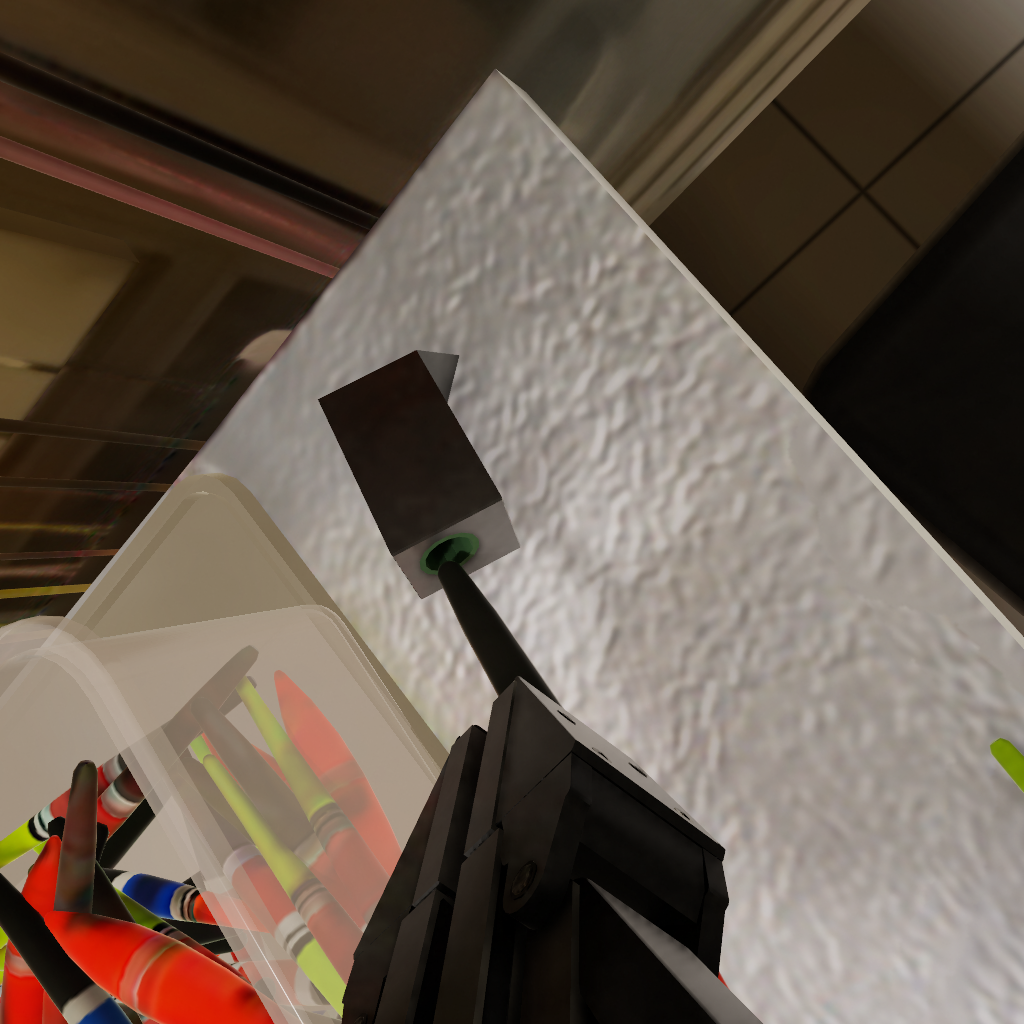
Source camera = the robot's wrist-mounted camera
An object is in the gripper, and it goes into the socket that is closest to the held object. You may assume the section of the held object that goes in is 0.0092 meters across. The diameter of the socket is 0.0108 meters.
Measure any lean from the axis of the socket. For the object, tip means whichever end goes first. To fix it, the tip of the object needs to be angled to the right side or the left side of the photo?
It needs to be angled to the right side.

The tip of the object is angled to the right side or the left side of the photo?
It is angled to the left side.

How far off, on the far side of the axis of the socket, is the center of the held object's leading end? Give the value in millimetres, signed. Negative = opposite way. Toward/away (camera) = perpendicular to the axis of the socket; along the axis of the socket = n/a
+2

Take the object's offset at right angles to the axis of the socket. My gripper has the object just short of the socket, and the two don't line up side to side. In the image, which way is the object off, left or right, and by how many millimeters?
Left, 2 mm

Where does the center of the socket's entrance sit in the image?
(449, 554)

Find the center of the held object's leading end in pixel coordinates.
(445, 565)

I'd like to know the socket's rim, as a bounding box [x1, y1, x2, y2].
[425, 537, 473, 570]

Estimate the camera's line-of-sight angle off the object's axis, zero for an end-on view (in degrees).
59.2

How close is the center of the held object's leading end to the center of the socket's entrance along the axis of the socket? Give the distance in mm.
1 mm

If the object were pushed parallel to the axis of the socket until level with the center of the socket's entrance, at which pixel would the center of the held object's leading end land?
(444, 563)

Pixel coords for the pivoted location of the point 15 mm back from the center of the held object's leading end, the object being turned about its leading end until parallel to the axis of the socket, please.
(475, 623)
